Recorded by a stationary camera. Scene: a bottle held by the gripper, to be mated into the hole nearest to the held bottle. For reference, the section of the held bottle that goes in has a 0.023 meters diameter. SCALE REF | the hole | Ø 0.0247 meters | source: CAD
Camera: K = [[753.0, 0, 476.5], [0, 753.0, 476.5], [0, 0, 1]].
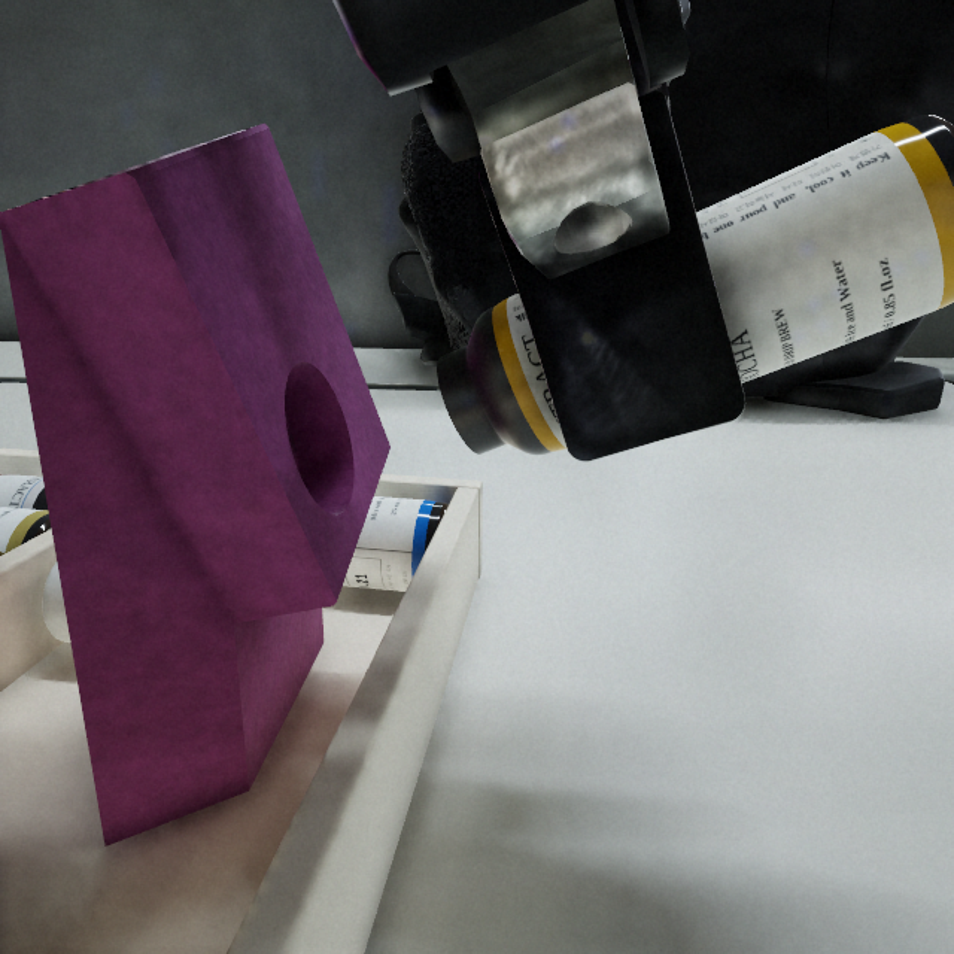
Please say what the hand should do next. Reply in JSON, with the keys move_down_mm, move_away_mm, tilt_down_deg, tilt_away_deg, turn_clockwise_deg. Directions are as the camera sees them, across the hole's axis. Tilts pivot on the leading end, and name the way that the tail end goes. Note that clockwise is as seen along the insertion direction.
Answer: {"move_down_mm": 0.2, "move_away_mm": -0.1, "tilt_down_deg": 9, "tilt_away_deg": 6, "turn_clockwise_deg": 0}
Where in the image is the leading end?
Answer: (462, 405)
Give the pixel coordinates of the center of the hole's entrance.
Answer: (322, 438)
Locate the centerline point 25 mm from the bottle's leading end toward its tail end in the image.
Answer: (617, 340)
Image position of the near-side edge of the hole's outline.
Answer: (290, 445)
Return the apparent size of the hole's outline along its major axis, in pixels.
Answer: 157
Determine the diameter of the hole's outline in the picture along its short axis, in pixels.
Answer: 60
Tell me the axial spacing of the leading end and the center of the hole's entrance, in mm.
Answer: 23.2
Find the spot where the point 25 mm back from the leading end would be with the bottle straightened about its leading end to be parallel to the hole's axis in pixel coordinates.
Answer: (625, 368)
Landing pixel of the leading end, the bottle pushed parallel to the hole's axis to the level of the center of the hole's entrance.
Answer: (322, 437)
